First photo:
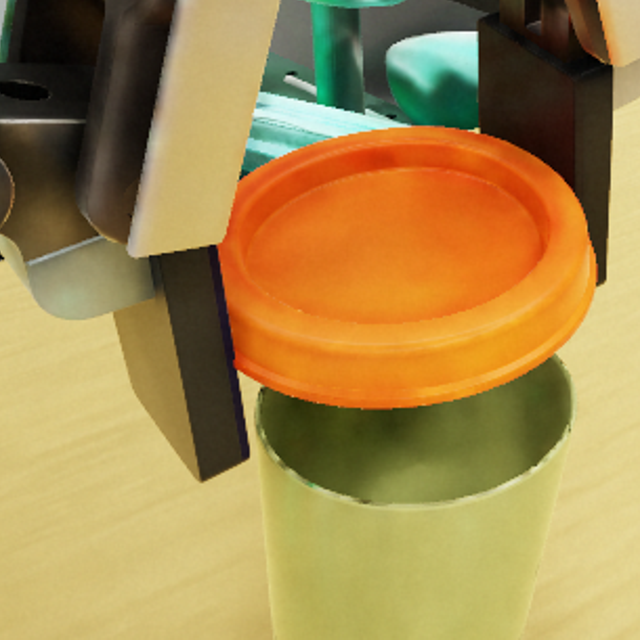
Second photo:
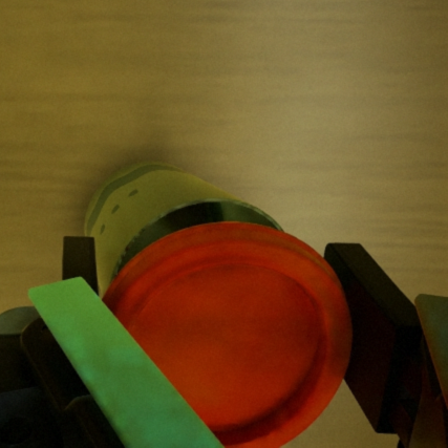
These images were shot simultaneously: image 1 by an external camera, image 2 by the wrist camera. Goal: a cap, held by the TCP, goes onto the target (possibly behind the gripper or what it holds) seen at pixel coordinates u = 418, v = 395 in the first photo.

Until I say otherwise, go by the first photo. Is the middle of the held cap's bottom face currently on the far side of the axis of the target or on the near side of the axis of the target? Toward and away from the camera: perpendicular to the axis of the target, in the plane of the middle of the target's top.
Near side
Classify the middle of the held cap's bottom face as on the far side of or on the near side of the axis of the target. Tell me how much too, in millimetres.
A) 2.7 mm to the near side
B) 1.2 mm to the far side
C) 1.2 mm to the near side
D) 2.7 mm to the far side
A
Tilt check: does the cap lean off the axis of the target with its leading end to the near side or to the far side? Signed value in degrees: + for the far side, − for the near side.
5
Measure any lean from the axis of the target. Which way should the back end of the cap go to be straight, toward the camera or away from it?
Away from the camera, by 5°.
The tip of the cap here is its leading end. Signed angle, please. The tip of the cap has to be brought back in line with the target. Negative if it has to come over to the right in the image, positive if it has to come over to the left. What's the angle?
2°
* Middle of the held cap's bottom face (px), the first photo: (400, 271)
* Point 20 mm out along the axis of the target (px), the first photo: (415, 269)
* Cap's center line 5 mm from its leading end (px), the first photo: (398, 239)
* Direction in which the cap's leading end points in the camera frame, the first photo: [0.00, 0.87, 0.50]
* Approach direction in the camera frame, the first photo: [-0.02, 0.91, 0.41]
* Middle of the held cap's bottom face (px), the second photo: (218, 340)
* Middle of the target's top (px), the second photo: (204, 293)
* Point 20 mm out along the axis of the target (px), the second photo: (231, 330)
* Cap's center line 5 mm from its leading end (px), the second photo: (223, 353)
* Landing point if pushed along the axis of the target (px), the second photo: (191, 298)
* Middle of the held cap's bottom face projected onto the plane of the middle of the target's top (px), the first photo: (404, 408)
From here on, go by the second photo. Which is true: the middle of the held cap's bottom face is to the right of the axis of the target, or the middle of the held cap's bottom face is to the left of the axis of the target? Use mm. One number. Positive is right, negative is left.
-3.1
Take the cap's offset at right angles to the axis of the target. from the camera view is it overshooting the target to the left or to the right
to the left
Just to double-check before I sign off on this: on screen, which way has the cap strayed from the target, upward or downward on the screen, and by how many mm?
Downward, 1.3 mm
